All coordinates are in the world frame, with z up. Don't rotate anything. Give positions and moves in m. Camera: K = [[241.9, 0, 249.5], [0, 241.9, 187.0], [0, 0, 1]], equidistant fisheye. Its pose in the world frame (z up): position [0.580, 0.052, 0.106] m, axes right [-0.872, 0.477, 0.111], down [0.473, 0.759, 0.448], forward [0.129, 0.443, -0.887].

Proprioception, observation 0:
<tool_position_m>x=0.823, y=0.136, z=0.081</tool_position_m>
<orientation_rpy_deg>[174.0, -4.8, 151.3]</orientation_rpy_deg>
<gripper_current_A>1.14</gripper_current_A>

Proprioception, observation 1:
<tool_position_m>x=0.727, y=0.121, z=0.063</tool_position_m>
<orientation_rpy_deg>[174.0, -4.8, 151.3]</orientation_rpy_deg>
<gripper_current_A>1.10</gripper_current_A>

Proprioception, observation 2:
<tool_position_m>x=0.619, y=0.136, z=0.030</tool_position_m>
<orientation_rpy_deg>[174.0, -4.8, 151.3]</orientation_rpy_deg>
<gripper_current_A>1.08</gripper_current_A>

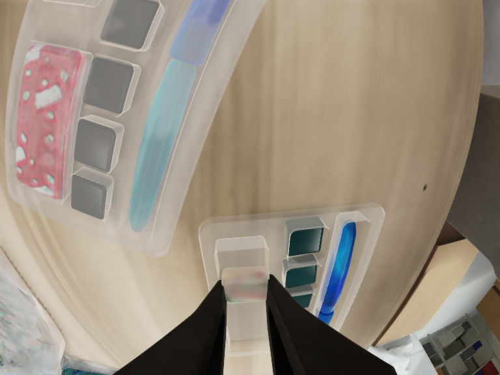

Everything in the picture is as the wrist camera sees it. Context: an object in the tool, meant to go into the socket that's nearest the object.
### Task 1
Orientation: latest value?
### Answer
[174.0, -4.8, 151.3]
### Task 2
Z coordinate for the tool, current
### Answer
0.030 m
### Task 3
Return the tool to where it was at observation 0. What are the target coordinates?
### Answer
x=0.823, y=0.136, z=0.081
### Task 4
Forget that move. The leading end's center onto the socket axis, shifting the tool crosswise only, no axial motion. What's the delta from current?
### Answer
x=0.005, y=0.008, z=0.000
